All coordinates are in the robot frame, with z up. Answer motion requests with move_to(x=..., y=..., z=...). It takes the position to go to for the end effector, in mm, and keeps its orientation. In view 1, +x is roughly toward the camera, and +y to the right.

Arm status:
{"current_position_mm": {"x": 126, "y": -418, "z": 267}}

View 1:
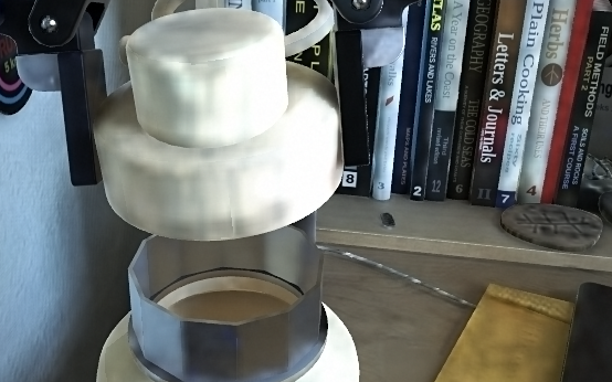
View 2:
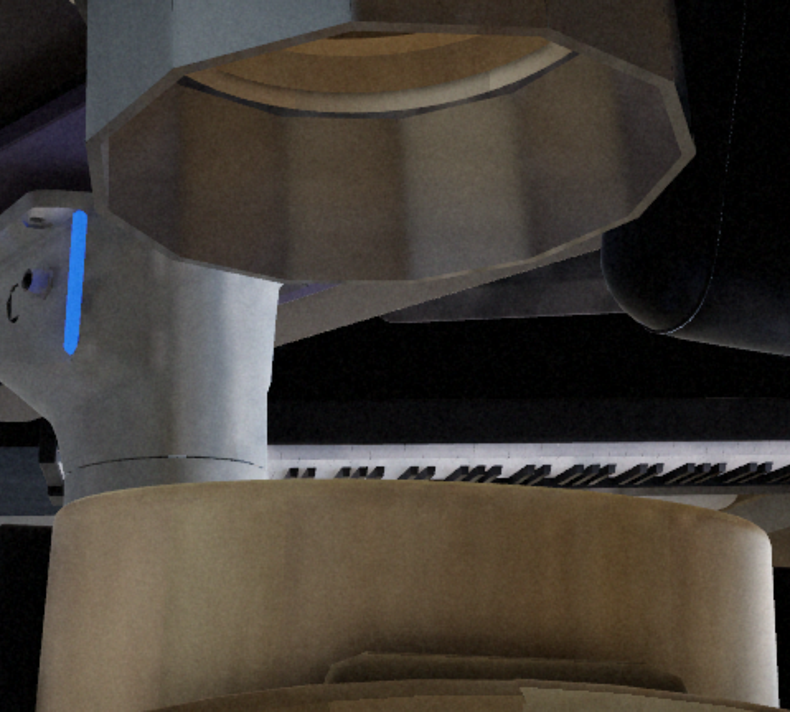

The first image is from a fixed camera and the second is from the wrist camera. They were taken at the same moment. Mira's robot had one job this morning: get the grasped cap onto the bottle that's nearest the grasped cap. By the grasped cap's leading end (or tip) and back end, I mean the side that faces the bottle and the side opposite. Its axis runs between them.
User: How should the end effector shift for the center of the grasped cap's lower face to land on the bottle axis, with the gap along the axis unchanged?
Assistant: move_to(x=120, y=-418, z=267)

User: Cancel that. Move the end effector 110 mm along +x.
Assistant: move_to(x=236, y=-418, z=267)
